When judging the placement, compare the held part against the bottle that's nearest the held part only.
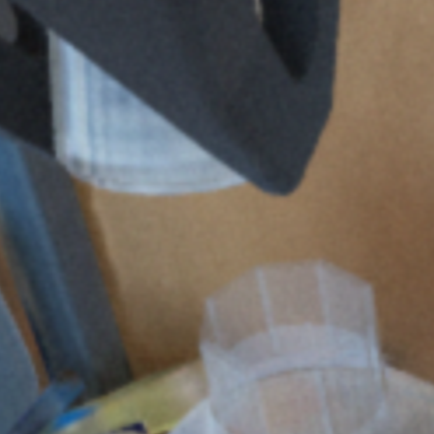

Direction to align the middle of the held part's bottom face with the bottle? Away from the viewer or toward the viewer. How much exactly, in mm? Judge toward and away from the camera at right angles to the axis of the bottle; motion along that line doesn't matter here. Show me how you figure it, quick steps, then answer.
Lower end at [174, 161], bottle at [285, 314]
Gap along the axis ≈ 24.0 mm
Pushed straight on, it lands at [211, 309]
Its miss has a component of 19.7 px away from the viewer
Scale that way ≈ 4.78 px/mm
Offset = 19.7 / 4.78 = 4.1 mm
So: 4.1 mm toward
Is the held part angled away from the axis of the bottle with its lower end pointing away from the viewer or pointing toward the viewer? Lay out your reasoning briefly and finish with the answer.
If it were straight, the held part would be seen about 59° from end-on
It's seen about 73° from end-on
Its rear end leans 73 - 59 = 14° away from the viewer, so its lower end points toward the viewer
So: Toward
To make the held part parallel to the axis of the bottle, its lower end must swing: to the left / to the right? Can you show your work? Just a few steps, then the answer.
Lower end at [174, 161]
10 mm back along its center line: [171, 82]
If it were straight, that would be at [157, 91]
The difference has a component of 14.4 px to the right
At about 8.3 px/mm, that's 14.4 / 8.3 = 1.7 mm
Its rear end leans asin(1.7 / 10) = 10° that way, so its lower end points to the left
So: Right
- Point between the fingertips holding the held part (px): [186, 137]
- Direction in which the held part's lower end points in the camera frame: [0.07, 0.95, 0.31]
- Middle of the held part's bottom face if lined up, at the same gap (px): [255, 161]
